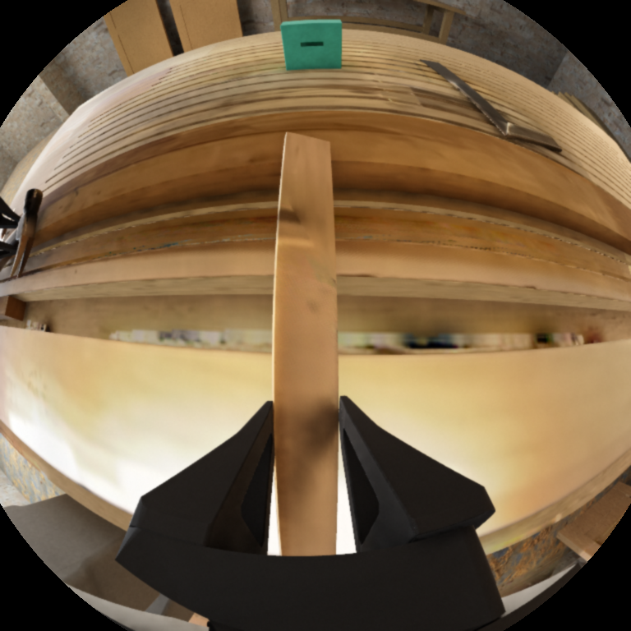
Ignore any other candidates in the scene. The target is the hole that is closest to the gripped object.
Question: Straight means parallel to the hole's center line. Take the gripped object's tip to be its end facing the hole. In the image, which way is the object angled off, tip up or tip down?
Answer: Tip up
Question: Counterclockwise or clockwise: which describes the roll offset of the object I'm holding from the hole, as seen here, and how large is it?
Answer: Clockwise, 20°.
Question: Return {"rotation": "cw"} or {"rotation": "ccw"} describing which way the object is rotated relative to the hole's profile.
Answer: {"rotation": "cw"}
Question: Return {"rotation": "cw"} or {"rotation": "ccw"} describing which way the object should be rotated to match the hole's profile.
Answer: {"rotation": "ccw"}
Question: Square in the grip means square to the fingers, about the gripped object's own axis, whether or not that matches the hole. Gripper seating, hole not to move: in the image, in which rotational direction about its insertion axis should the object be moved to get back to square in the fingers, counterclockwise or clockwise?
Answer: Counterclockwise
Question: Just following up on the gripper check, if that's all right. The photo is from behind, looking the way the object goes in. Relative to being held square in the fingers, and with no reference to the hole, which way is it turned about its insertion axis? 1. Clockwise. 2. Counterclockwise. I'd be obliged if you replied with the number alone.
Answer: 1
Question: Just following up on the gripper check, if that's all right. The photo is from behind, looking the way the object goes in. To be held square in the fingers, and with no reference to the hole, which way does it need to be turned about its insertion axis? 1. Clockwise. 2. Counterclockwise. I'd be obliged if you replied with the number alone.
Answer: 2
